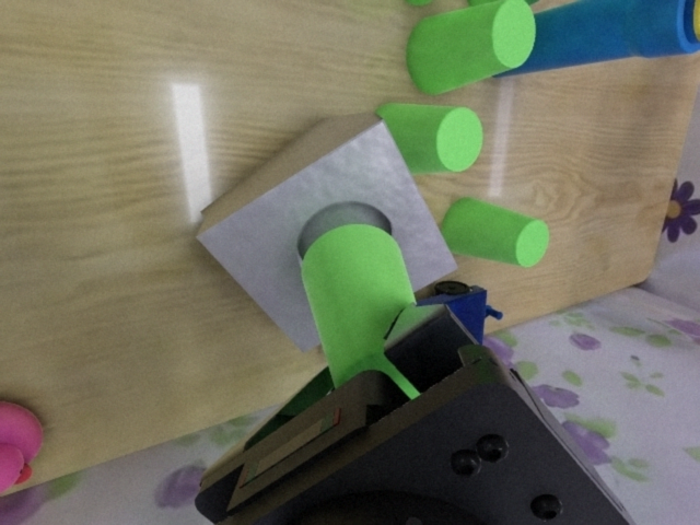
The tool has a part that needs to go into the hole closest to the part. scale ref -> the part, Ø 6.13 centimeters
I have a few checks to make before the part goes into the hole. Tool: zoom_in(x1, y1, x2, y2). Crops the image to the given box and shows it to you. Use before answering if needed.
zoom_in(200, 130, 500, 430)
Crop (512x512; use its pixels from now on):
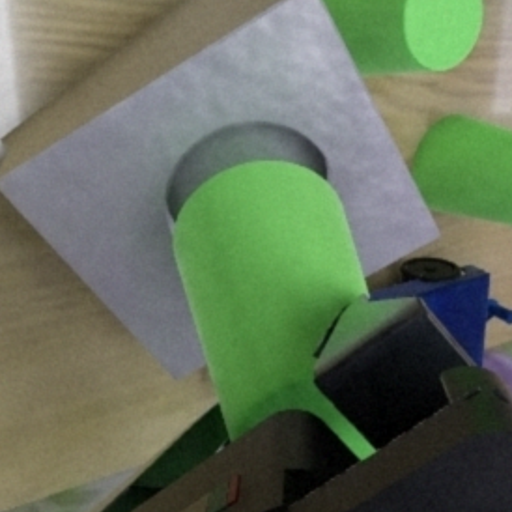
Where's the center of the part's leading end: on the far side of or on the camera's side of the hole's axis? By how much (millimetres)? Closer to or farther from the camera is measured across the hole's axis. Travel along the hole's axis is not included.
2.8 mm to the far side
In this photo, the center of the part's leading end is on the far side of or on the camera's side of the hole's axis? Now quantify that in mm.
2.8 mm to the far side
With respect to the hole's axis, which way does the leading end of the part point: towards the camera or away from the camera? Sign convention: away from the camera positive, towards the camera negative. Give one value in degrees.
-5.2
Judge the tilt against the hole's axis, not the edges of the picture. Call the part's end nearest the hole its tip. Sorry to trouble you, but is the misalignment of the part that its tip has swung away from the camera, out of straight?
No
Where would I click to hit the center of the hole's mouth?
(251, 202)
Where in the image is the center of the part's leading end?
(260, 237)
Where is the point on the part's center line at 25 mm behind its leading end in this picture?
(273, 282)
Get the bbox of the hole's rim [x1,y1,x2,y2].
[165, 121, 335, 274]
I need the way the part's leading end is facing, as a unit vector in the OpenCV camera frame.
[-0.17, -0.56, 0.81]
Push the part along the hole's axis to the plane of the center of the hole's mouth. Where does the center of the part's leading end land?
(252, 209)
